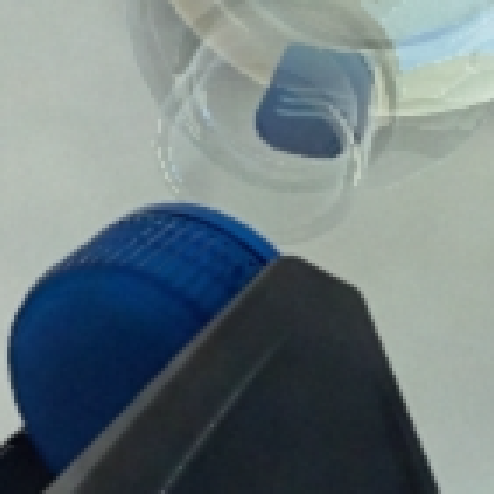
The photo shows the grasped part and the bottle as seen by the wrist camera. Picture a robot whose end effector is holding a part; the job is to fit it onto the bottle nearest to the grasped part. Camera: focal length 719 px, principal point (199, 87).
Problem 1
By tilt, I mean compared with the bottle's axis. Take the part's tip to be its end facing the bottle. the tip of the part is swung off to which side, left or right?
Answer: right
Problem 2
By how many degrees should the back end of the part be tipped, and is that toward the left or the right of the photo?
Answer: 15°, toward the right.
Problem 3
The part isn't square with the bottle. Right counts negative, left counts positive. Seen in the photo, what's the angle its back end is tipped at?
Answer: 15°
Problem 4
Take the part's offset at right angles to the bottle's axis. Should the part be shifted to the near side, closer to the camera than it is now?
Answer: Yes
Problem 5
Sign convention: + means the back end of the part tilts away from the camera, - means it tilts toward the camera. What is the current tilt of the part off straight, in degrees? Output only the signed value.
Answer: -8
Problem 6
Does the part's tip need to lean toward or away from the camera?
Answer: It needs to lean toward the camera.
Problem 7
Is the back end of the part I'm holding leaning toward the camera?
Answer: Yes.
